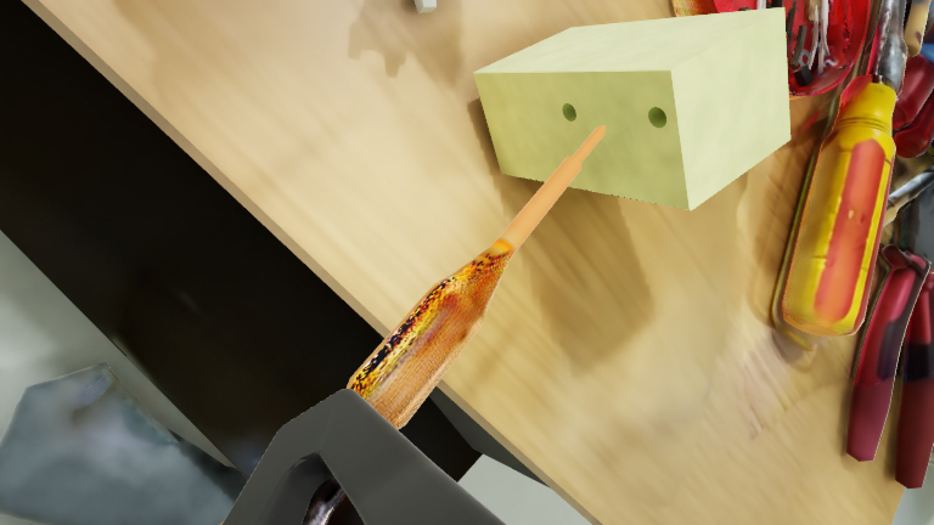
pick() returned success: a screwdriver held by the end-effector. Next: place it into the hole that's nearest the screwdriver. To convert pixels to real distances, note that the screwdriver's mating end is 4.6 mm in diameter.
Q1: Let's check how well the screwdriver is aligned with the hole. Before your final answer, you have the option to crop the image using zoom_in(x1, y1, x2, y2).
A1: zoom_in(490, 40, 710, 260)
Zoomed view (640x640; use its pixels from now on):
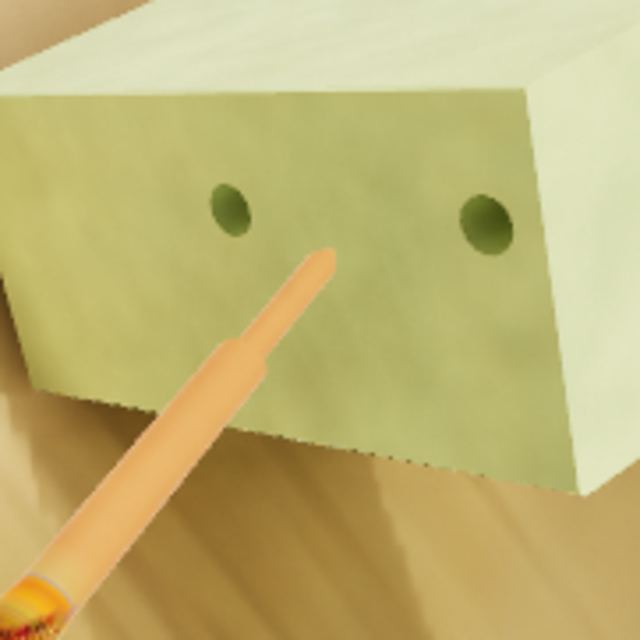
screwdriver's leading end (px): [331, 251]
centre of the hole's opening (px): [486, 225]
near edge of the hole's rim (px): [508, 213]
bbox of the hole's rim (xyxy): [460, 194, 513, 256]
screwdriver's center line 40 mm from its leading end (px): [68, 569]
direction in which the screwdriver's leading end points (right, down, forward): [0.58, -0.68, 0.45]
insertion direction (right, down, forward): [0.77, -0.48, 0.42]
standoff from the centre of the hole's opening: 11.4 mm
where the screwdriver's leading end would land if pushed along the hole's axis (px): [422, 199]
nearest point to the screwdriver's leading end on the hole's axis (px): [395, 279]
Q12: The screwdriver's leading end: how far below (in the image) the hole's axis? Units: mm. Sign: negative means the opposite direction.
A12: -4.6
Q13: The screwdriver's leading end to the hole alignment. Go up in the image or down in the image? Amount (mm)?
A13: down, 4.6 mm
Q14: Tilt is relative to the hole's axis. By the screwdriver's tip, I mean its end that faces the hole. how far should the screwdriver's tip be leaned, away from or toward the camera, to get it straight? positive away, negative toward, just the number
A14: -4°
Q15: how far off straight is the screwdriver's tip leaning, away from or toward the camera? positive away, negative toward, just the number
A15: +4°
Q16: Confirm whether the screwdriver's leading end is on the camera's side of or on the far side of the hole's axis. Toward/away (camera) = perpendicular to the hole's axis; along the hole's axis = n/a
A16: far side
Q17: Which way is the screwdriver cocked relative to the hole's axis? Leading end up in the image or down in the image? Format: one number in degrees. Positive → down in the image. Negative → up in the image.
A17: -15
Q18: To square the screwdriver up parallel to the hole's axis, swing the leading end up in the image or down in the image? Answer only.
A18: down
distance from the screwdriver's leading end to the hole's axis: 6.7 mm
